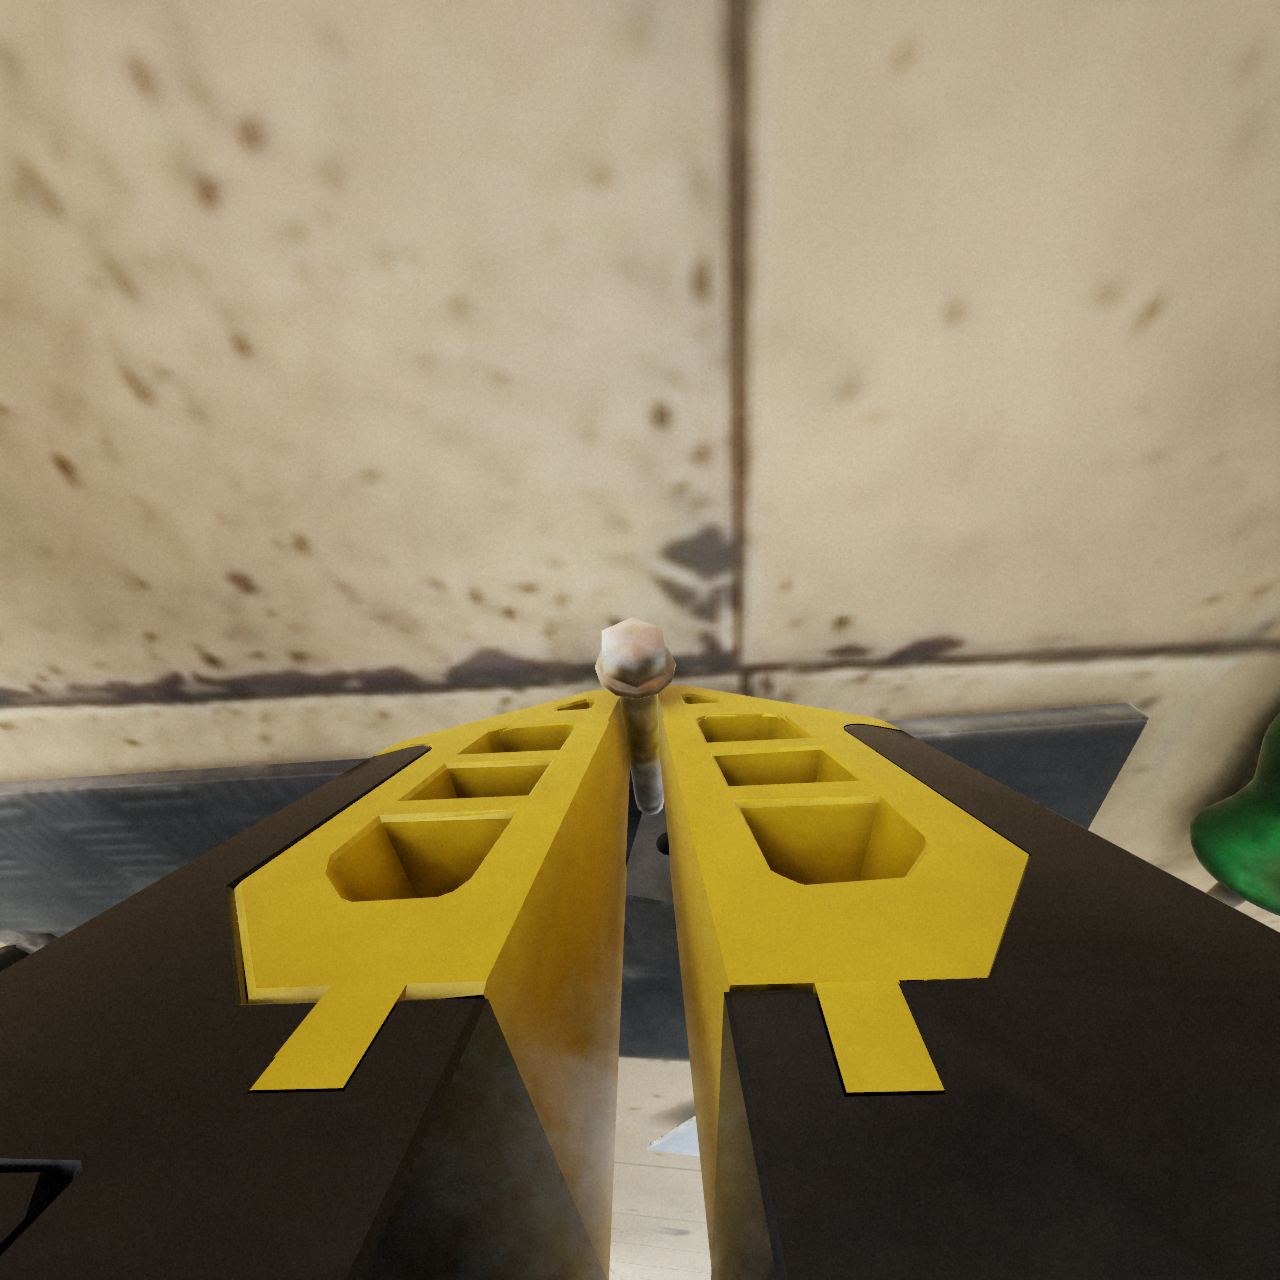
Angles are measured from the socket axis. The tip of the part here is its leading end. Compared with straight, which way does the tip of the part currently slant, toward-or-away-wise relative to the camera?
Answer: Away from the camera
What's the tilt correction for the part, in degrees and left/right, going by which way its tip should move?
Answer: 3° right
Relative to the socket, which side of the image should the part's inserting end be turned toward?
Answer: Right
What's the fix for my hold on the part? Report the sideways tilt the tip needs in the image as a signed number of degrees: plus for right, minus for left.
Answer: 3°
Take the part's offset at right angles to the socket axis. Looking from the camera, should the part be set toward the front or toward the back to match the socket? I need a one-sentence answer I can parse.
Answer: It should be set toward the back.
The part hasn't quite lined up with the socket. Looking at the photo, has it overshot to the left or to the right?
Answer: It has overshot to the left.
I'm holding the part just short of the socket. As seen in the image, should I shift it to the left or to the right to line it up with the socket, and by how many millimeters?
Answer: To the right, 2.4 mm
